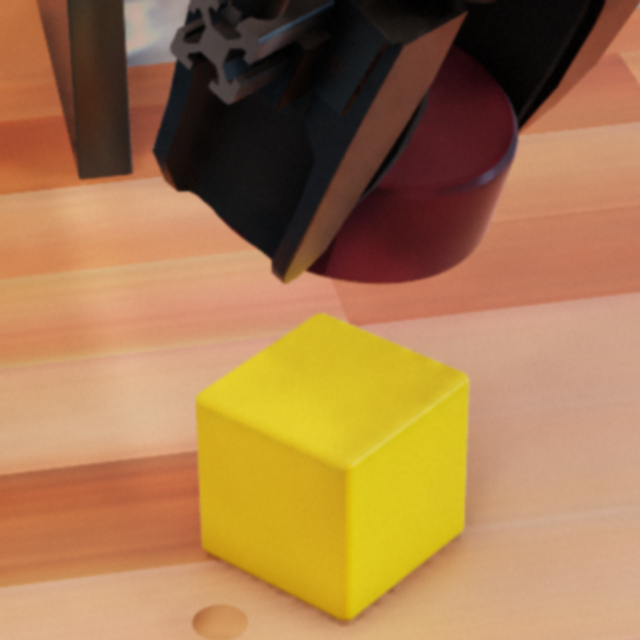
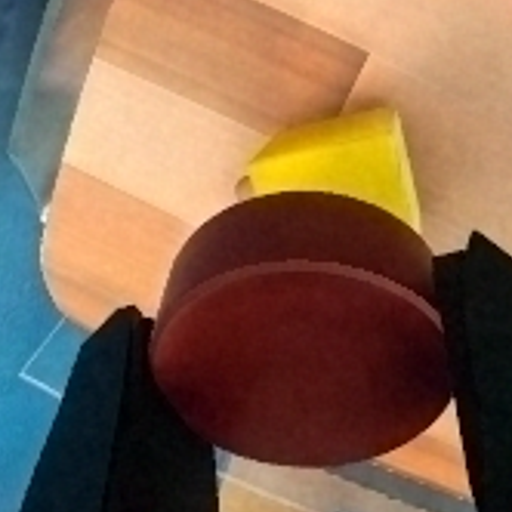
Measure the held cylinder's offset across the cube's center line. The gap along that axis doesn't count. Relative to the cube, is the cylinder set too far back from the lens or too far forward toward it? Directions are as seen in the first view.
Too far forward toward the lens, 1.8 mm.
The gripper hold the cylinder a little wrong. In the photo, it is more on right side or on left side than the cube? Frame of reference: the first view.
Right side
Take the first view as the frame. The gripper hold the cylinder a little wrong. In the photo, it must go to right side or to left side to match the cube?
Left side
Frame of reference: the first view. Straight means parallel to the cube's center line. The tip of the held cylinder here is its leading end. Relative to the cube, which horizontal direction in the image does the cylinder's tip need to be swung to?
Right
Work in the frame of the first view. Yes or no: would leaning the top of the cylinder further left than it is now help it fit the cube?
yes
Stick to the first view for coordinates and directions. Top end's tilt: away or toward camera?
toward
